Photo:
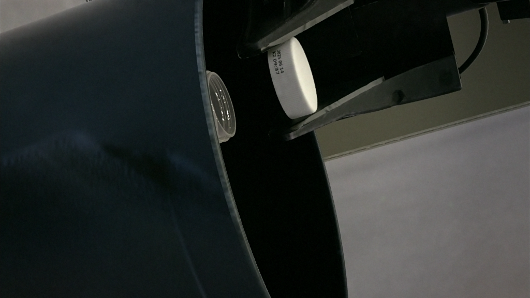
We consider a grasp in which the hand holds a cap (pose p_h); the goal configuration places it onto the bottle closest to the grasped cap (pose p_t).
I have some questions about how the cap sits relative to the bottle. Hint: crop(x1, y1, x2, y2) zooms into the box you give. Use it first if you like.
crop(190, 10, 330, 150)
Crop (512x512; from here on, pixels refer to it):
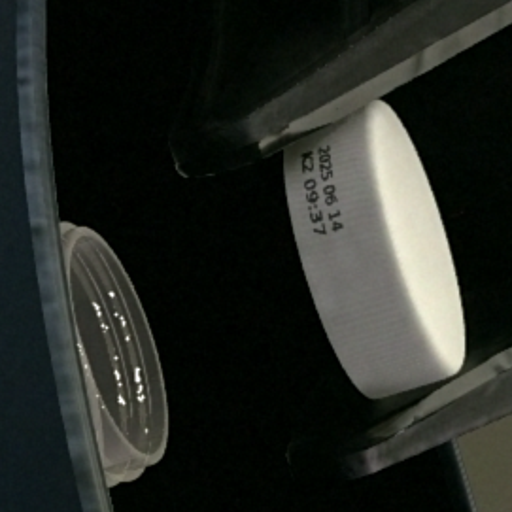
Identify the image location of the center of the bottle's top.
(119,344)
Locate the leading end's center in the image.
(335,261)
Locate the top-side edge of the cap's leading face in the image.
(294,122)
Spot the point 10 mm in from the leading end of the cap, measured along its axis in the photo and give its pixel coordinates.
(403,240)
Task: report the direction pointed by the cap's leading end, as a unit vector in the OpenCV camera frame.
[-0.93, 0.25, 0.28]
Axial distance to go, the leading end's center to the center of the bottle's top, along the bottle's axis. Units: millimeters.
32.1 mm
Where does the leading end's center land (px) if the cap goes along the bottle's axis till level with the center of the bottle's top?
(124,328)
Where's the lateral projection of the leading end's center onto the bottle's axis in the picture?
(334,277)
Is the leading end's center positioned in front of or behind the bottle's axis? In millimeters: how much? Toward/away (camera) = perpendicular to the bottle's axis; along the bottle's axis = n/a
4.5 mm behind
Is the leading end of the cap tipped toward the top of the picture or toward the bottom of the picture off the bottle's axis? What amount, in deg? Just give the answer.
0.5° up
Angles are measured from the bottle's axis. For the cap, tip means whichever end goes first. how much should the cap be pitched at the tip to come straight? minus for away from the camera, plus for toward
+1.7°
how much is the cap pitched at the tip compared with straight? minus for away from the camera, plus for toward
-1.7°
